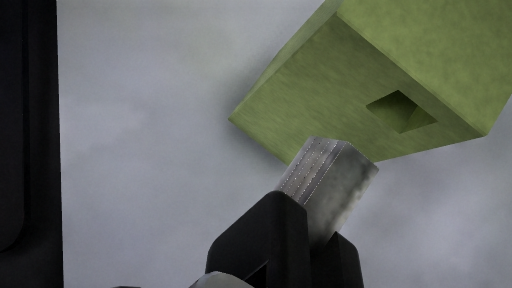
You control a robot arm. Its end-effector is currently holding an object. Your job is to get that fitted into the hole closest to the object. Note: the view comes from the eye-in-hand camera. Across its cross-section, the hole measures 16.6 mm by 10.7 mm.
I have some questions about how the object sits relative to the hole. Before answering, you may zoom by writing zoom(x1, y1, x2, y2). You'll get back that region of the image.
zoom(240, 28, 500, 288)
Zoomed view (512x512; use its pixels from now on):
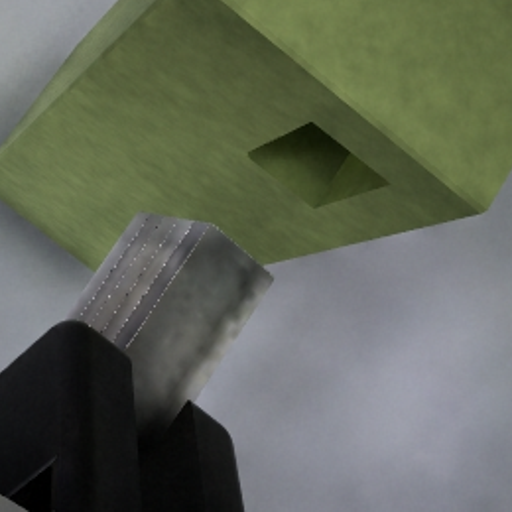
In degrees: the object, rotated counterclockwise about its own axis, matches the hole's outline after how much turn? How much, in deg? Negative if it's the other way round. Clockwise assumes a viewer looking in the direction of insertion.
+15
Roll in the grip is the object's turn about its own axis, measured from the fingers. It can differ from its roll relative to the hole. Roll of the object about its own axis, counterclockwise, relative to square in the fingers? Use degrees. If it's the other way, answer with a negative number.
-3
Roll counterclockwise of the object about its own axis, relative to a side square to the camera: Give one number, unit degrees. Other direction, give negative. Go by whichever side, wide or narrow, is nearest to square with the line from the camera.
-30
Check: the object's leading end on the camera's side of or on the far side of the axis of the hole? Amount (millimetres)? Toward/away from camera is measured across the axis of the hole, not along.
Camera's side, 0.4 mm
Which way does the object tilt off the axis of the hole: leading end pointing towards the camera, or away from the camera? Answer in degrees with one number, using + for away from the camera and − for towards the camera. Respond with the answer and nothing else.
-5
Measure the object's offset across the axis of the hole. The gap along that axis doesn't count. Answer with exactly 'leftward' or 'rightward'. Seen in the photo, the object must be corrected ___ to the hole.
rightward
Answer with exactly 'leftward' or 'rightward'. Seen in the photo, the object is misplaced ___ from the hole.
leftward
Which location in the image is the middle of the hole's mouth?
(313, 168)
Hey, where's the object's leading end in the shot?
(205, 240)
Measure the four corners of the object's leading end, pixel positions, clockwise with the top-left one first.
(139, 208), (214, 219), (277, 275), (197, 258)
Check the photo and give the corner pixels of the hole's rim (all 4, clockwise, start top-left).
(244, 154), (313, 120), (391, 184), (312, 209)
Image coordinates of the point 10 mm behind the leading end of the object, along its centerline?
(154, 316)
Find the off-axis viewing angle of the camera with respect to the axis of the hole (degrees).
64°
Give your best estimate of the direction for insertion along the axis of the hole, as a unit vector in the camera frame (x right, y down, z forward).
[0.57, -0.78, 0.26]
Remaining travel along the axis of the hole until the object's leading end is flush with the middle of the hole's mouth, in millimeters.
14.2 mm
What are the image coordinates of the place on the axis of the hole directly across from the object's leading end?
(247, 268)
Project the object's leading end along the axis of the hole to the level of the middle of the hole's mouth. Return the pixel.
(272, 140)
